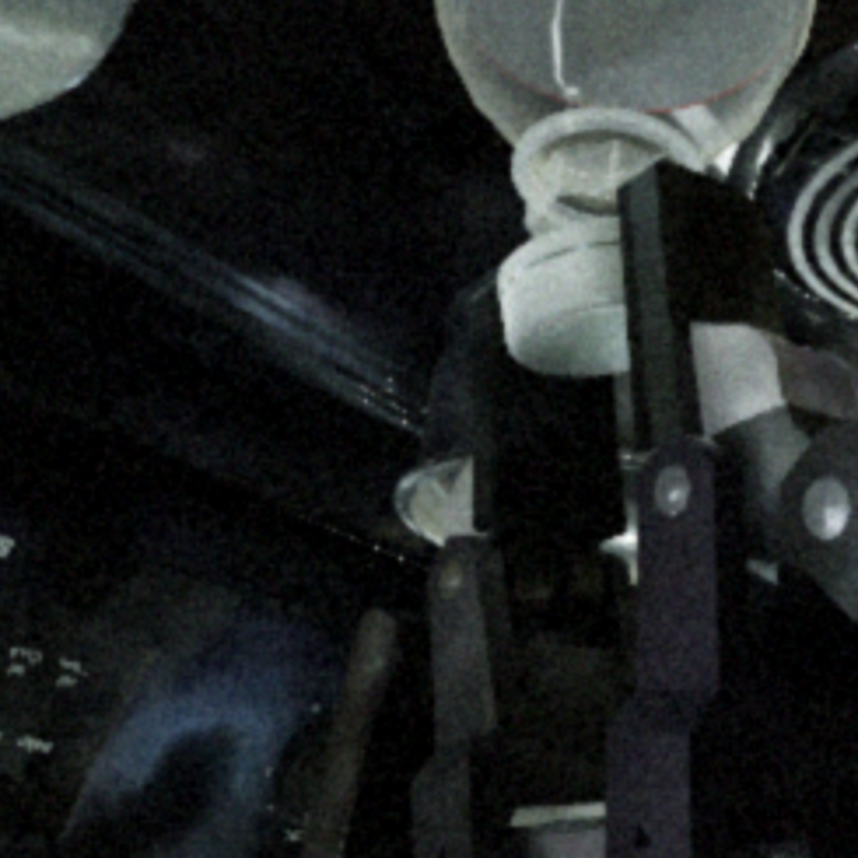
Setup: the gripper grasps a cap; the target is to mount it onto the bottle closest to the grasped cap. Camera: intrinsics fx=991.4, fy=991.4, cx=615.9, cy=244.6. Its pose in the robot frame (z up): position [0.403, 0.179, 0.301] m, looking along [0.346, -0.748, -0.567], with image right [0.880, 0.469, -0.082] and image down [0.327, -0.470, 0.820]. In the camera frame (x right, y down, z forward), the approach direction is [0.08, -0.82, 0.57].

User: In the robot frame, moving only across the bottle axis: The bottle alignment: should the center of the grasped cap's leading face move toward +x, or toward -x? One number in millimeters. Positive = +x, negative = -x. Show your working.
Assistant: Move to the right ≈ 0.7 mm, along [0.92, 0.40, 0.00]
Move away from the viewer ≈ -0.8 mm, along [0.40, -0.92, 0.00]
x: 0.7 × 0.92 + -0.8 × 0.4 = 0.3 mm
So: 0.3
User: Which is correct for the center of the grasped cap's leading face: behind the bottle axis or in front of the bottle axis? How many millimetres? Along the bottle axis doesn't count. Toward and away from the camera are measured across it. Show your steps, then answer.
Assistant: Leading end at [596, 266], bottle at [605, 234]
Gap along the axis ≈ 5.2 mm
Pushed straight on, it lands at [599, 236]
Its miss has a component of 3.4 px away from the viewer
Scale that way ≈ 4.0 px/mm
Offset = 3.4 / 4.0 = 0.8 mm
So: 0.8 mm behind
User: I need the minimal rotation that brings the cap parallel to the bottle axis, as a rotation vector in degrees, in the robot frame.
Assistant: [-1, -14, 0]
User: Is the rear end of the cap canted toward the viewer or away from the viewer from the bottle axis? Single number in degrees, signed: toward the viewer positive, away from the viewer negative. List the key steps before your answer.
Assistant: If it were straight, the cap would be seen about 57° from end-on
It's seen about 64° from end-on
Its rear end leans 64 - 57 = 7° away from the viewer, so its leading end points toward the viewer
So: -7
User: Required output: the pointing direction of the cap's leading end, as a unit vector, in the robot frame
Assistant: [-0.25, 0.01, -0.97]
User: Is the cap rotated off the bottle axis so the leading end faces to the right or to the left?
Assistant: left
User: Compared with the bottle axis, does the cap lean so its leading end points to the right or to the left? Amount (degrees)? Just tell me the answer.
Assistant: 13 degrees left
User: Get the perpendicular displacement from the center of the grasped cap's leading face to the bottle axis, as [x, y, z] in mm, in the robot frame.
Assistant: [0.3, 1.1, 0.0]
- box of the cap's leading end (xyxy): [497, 216, 693, 308]
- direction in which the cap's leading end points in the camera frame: [-0.13, -0.88, 0.45]
